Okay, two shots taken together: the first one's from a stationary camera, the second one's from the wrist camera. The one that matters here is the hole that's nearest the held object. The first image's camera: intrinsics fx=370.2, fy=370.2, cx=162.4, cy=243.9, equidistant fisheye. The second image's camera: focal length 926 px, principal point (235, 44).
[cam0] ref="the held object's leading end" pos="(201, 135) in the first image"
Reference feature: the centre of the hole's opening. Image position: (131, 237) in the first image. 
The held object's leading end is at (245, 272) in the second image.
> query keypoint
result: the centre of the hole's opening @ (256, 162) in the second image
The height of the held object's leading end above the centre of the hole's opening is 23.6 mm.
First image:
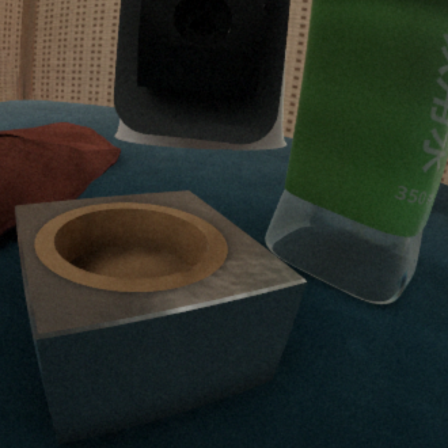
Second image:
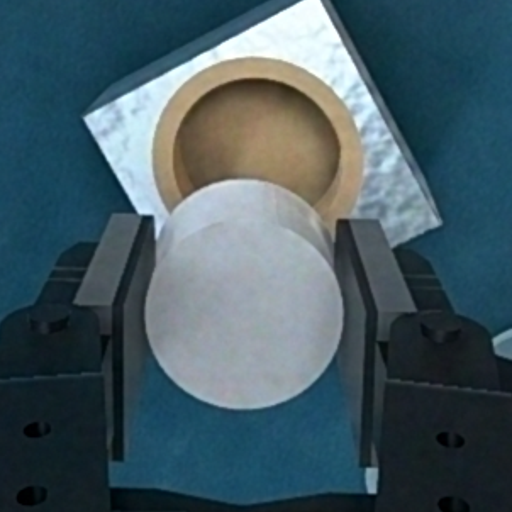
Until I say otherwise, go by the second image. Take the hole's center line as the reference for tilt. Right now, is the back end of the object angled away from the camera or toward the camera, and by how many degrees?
Toward the camera, 4.2 degrees
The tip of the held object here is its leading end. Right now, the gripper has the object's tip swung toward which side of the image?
Left
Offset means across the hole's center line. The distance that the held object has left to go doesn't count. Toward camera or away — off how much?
12.4 mm away from the camera.
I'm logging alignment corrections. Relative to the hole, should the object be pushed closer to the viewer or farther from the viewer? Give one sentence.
It should be pushed closer to the viewer.
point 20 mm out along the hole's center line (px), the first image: (136, 147)
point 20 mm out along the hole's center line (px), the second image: (250, 196)
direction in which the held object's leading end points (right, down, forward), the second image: [0.02, -0.11, 0.99]
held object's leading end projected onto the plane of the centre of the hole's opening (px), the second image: (253, 223)
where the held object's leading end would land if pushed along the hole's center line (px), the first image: (188, 244)
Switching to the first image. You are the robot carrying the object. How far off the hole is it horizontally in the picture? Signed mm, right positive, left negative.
+12.4 mm
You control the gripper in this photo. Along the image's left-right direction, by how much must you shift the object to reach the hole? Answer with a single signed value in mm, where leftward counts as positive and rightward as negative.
+12.4 mm
